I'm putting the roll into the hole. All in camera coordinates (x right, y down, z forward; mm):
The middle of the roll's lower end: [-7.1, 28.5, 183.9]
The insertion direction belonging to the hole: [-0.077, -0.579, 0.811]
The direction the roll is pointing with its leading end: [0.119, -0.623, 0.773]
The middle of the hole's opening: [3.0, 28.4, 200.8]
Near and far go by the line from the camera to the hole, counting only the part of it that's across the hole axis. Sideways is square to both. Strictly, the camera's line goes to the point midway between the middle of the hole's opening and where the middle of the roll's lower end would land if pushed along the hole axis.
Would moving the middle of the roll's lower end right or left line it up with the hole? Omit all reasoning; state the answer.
right
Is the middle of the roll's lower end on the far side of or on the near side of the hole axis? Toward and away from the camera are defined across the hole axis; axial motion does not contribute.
near side
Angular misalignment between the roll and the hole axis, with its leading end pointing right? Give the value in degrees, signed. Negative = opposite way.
+11
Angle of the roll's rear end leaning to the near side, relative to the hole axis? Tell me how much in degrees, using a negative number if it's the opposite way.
-3
